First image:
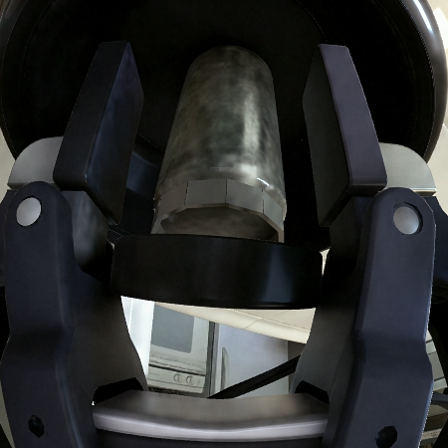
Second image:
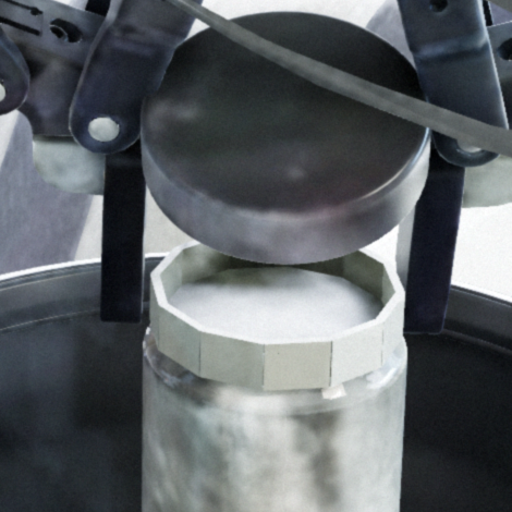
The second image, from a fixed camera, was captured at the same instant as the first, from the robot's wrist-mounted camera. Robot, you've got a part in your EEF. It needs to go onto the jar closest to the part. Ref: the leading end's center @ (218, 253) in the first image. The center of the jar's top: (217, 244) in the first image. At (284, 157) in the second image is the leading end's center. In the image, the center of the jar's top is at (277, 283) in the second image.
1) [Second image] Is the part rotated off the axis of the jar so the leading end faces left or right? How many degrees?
right, 1°

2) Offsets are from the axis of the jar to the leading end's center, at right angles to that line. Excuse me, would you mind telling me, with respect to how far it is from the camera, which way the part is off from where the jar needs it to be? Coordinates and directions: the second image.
Too far from the camera

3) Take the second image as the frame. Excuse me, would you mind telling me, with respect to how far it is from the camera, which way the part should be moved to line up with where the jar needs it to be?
Nearer the camera

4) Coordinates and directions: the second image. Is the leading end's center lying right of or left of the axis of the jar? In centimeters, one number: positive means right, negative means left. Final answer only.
0.06

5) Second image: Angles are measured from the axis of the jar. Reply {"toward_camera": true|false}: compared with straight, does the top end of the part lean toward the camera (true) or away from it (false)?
{"toward_camera": true}

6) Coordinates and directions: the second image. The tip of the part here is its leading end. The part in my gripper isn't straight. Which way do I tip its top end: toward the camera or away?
Away from the camera.

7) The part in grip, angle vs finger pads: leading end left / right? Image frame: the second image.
right
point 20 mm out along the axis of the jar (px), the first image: (213, 310)
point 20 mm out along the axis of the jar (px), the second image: (280, 164)
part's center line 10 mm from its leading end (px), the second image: (285, 112)
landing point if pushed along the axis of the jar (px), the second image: (282, 230)
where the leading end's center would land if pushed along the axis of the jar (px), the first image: (221, 206)
